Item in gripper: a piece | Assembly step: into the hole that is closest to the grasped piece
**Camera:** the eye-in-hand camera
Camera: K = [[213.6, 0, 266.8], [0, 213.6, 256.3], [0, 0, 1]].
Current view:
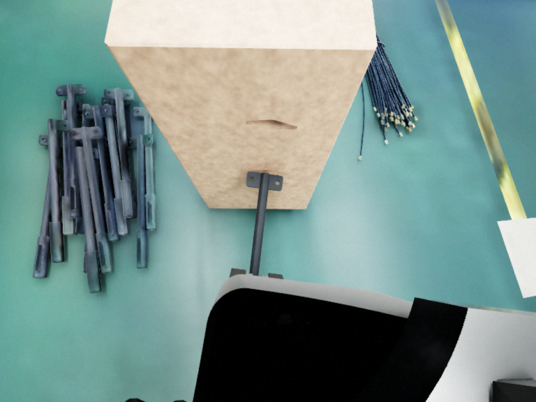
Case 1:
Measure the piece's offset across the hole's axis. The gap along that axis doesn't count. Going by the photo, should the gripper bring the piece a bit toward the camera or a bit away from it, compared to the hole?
A bit away from the camera, 2.1 mm.
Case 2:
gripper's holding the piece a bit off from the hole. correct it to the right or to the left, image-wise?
to the right
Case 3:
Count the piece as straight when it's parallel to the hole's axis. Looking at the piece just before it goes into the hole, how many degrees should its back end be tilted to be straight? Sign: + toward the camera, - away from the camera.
+11°
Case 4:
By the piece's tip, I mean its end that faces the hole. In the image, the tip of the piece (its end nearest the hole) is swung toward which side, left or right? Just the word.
right
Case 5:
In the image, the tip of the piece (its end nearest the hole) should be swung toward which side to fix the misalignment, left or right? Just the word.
left
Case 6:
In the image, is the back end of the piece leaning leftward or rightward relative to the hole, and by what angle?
Leftward, 6°
